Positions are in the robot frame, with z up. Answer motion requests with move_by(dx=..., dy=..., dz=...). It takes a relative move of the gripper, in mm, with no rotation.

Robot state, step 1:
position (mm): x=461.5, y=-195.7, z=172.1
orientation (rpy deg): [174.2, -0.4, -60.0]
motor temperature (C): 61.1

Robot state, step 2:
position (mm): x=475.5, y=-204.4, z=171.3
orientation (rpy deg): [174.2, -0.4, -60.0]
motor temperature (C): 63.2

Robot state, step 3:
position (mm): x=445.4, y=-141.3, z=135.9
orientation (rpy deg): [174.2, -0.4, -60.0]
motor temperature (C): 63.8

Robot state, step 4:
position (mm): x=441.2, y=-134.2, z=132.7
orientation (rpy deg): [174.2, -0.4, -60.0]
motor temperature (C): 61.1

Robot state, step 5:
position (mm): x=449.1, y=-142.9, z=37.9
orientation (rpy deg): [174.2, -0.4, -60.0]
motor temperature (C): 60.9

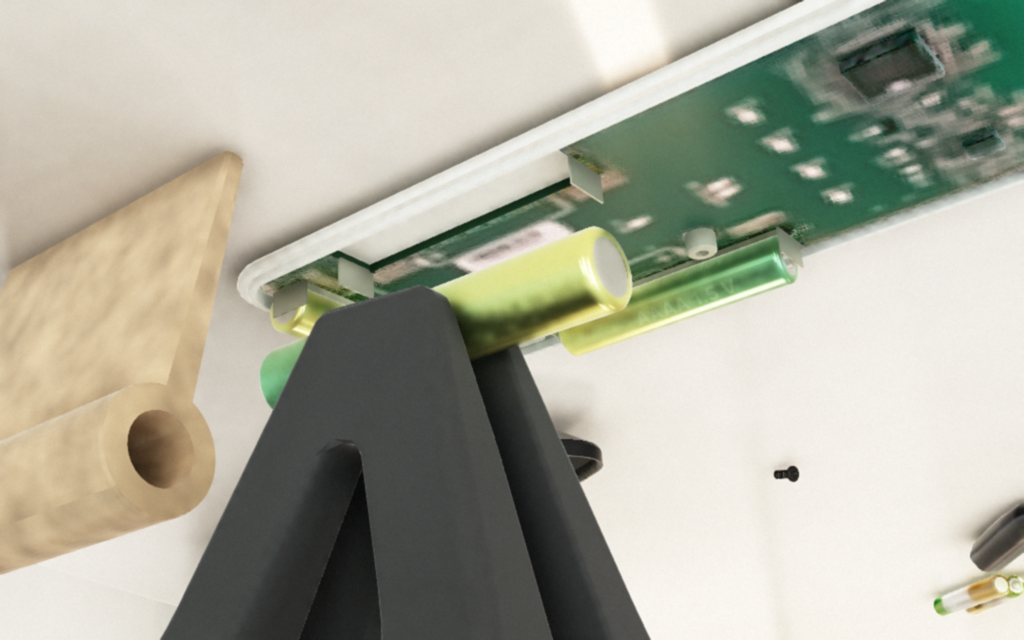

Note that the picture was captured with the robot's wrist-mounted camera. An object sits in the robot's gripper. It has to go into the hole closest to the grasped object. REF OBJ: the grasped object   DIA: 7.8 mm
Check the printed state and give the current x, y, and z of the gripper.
x=449.1, y=-142.9, z=37.9
